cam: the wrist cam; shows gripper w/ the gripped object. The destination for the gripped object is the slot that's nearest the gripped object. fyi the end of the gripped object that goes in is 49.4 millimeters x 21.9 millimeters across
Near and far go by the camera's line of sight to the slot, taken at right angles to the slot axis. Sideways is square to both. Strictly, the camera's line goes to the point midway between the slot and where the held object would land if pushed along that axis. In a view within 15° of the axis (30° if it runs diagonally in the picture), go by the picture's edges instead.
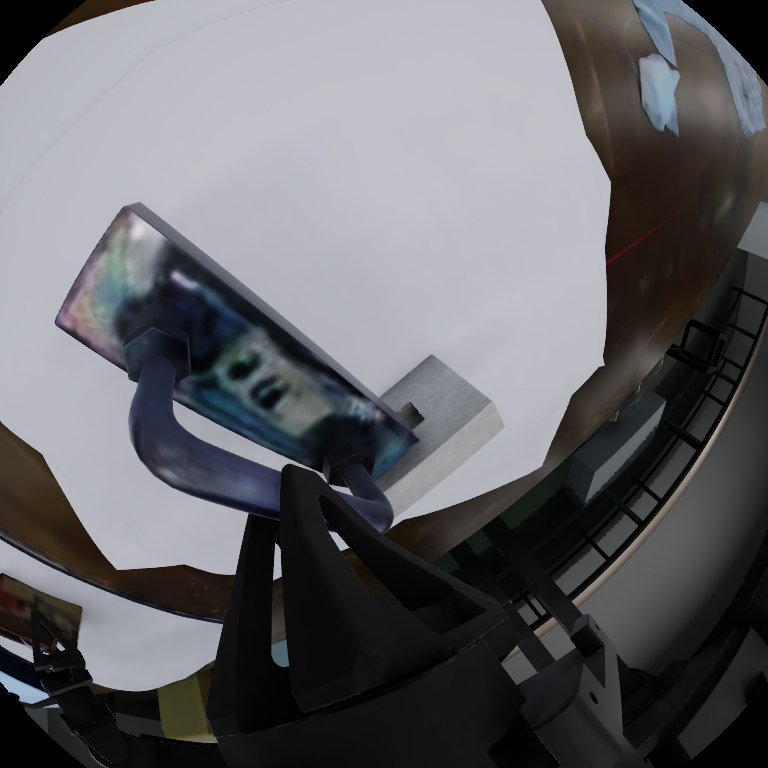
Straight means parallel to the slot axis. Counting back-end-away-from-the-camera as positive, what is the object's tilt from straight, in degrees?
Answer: -5.9 degrees
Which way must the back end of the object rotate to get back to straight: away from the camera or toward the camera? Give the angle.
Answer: Away from the camera, 5.9°
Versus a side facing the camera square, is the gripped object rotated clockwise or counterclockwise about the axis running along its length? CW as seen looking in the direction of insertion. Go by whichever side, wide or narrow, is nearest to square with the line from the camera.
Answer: clockwise
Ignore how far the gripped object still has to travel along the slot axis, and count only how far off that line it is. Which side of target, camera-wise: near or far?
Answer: Near.
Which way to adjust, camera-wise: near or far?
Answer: Far.
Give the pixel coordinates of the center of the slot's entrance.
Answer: (389, 433)
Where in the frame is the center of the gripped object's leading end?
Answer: (385, 455)
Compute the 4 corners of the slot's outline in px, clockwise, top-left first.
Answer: (355, 445), (409, 401), (425, 418), (367, 466)
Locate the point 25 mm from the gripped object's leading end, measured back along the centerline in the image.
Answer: (362, 442)
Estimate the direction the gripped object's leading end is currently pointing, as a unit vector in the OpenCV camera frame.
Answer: [0.56, 0.47, 0.69]
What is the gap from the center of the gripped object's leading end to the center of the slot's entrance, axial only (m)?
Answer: 0.0053 m
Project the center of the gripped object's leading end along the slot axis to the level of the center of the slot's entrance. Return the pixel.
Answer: (389, 459)
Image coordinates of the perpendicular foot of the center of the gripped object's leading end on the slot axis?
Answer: (385, 429)
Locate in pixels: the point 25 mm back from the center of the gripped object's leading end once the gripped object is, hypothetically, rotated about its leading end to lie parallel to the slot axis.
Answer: (364, 435)
